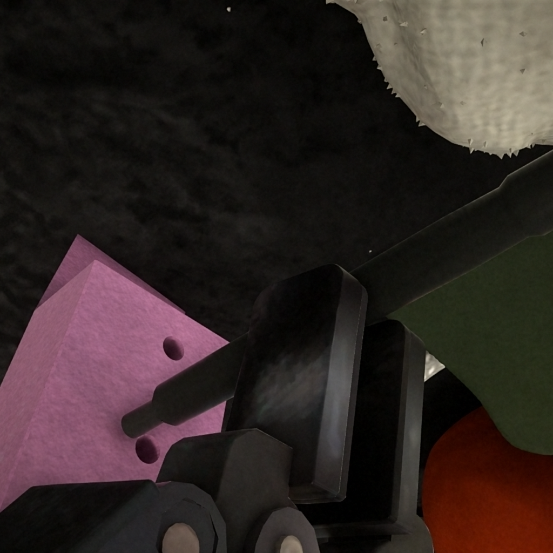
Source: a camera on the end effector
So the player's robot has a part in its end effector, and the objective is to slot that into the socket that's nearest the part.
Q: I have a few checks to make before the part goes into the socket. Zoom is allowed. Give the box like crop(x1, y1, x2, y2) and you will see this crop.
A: crop(20, 310, 230, 520)
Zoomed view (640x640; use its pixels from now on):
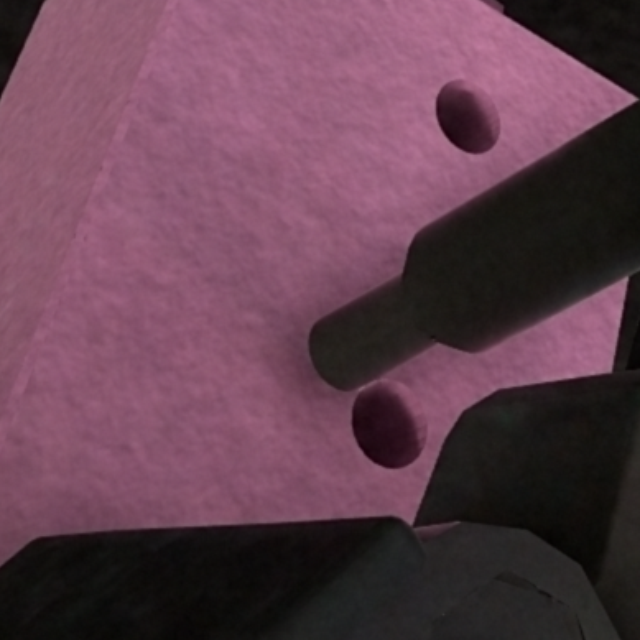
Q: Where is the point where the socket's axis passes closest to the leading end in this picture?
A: (431, 404)
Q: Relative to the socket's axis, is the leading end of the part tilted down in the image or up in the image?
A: Down
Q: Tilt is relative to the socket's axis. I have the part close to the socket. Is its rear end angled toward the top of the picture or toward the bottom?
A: Top
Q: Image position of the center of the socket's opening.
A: (389, 423)
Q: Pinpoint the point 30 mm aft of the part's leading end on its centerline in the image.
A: (629, 191)
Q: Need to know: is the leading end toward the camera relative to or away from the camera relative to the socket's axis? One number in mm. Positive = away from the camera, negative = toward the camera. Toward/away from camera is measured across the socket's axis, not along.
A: -5.7
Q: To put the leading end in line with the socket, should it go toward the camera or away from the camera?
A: Away
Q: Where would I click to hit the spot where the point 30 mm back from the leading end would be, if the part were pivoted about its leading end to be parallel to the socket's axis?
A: (596, 220)
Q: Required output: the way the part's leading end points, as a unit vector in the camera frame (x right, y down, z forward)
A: [-0.75, 0.47, 0.46]
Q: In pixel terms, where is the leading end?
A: (340, 352)
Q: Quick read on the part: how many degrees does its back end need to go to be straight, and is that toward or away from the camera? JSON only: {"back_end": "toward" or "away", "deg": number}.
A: {"back_end": "toward", "deg": 8}
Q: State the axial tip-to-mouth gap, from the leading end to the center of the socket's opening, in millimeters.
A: 5.6 mm
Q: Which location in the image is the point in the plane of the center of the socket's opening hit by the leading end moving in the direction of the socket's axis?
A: (299, 373)
